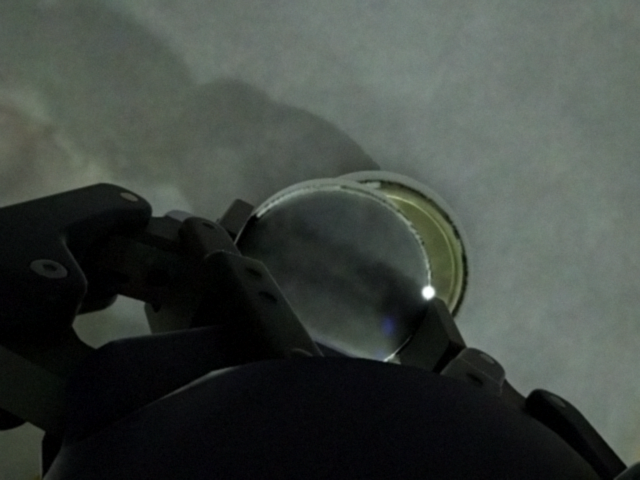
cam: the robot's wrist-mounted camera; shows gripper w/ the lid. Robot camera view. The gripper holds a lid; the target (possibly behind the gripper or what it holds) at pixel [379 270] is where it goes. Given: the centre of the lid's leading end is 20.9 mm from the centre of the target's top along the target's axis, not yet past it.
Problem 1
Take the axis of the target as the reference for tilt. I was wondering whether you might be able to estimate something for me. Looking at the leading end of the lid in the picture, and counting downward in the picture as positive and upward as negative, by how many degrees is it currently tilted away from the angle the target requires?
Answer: -16.5°
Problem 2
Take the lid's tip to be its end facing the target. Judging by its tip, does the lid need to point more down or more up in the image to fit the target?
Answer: down
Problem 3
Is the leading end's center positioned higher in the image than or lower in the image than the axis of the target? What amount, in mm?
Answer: Lower, 0.6 mm
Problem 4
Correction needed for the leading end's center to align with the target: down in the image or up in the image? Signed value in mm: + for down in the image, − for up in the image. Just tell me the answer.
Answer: -0.6
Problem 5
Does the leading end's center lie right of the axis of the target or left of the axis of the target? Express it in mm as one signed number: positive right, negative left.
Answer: -18.4
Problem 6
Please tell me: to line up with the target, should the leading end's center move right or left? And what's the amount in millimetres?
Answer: Right, 18.4 mm
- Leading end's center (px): [329, 274]
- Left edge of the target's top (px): [294, 270]
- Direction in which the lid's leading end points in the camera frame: [0.01, -0.26, 0.97]
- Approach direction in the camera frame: [0.01, 0.03, 1.00]
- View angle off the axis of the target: 5.7°
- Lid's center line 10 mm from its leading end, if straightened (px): [329, 275]
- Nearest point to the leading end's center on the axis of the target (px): [385, 272]
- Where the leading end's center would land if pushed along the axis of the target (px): [328, 272]
